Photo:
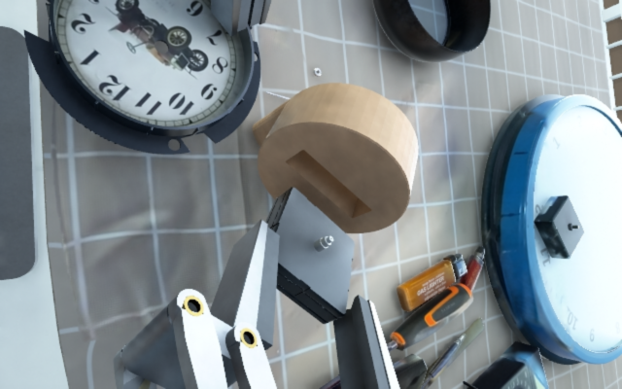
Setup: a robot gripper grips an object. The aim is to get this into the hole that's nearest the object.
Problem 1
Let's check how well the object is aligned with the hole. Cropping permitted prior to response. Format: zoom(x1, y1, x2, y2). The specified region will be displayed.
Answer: zoom(180, 110, 430, 360)
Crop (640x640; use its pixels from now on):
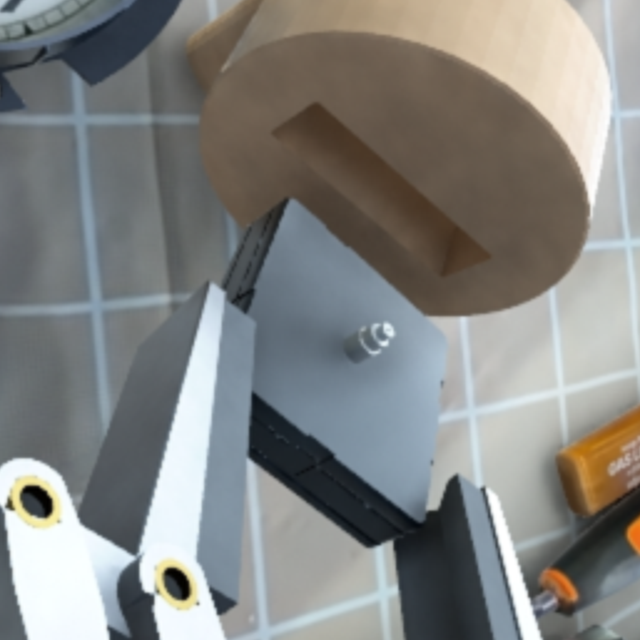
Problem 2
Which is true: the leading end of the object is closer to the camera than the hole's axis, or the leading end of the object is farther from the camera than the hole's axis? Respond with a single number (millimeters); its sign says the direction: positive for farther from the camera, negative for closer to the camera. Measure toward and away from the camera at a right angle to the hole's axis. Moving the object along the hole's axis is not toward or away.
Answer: 17.0
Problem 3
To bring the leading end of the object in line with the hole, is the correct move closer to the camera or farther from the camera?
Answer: Closer
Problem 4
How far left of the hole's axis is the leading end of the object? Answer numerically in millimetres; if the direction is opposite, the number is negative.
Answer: 0.0
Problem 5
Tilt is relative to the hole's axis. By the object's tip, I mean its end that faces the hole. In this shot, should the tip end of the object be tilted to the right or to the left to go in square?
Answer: It should be tilted to the right.
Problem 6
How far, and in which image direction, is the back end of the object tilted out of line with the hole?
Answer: 4° to the right
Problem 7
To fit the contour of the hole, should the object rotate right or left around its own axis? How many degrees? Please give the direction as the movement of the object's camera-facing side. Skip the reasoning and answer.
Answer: 0°
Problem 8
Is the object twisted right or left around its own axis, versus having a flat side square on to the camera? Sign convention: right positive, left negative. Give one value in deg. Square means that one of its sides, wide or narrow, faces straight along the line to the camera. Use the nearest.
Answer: 34
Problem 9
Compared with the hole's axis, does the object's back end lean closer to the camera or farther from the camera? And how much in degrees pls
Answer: Closer, 14°
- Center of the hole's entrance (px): (383, 196)
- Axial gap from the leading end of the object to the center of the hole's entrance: 14.4 mm
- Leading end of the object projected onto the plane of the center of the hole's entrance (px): (368, 236)
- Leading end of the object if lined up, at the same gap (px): (366, 241)
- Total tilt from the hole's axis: 14°
